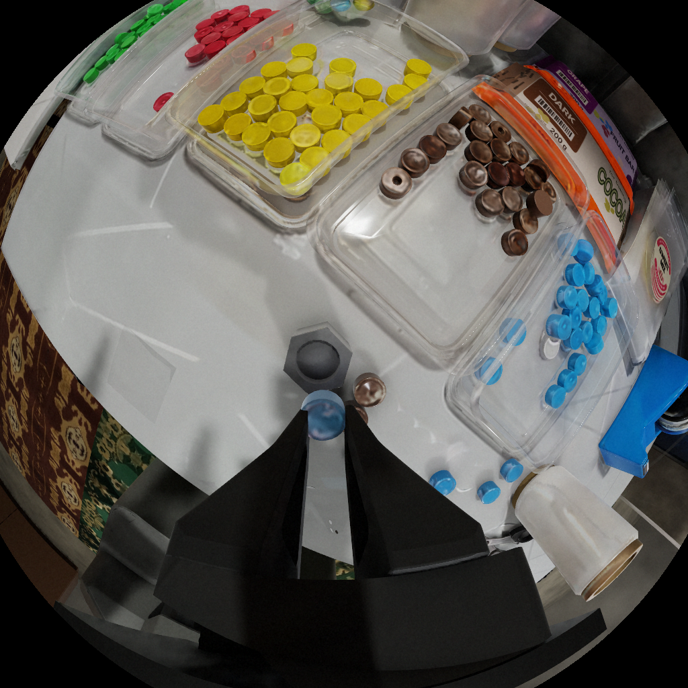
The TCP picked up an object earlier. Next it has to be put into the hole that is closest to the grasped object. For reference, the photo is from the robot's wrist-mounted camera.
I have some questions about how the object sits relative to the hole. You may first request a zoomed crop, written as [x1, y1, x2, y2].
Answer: [240, 300, 390, 450]
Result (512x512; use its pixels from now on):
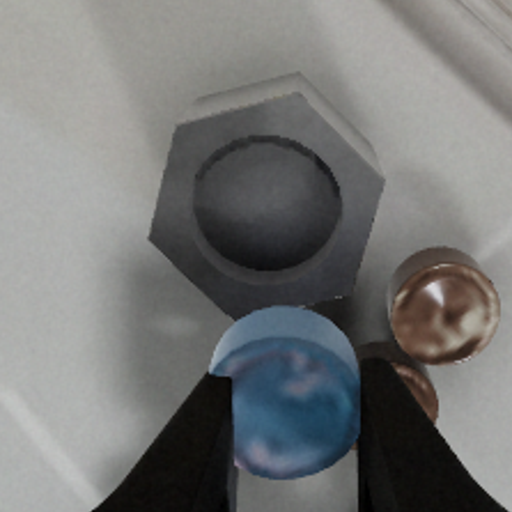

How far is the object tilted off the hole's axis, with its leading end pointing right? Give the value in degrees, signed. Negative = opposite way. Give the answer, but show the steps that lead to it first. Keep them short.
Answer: Leading end at [284, 372]
10 mm back along its center line: [283, 406]
If it were straight, that would be at [283, 406]
The difference has a component of 0.2 px left
At about 8.29 px/mm, that's 0.2 / 8.29 = 0.0 mm
Its rear end leans asin(0.0 / 10) = 0° that way
Answer: 0

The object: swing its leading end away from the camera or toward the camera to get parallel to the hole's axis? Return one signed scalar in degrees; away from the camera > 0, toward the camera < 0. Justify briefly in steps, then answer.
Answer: Leading end at [284, 372]
10 mm back along its center line: [283, 406]
If it were straight, that would be at [283, 406]
The difference has a component of 0.1 px away from the camera
At about 7.32 px/mm, that's 0.1 / 7.32 = 0.0 mm
Its rear end leans asin(0.0 / 10) = 0° that way
Answer: 0

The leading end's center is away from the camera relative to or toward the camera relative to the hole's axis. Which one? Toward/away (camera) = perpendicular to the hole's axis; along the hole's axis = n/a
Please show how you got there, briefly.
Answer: Leading end at [284, 372], hole at [264, 211]
Gap along the axis ≈ 21.9 mm
Pushed straight in, it lands at [287, 312]
Its miss has a component of 98.3 px away from the camera
Scale that way ≈ 6.31 px/mm
Offset = 98.3 / 6.31 = 15.6 mm
Answer: away
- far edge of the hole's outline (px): [257, 285]
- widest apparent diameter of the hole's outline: 156 px
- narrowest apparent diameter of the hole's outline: 150 px
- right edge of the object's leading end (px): [357, 378]
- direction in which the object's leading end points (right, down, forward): [-0.05, -0.19, 0.98]
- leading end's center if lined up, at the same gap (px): [257, 255]
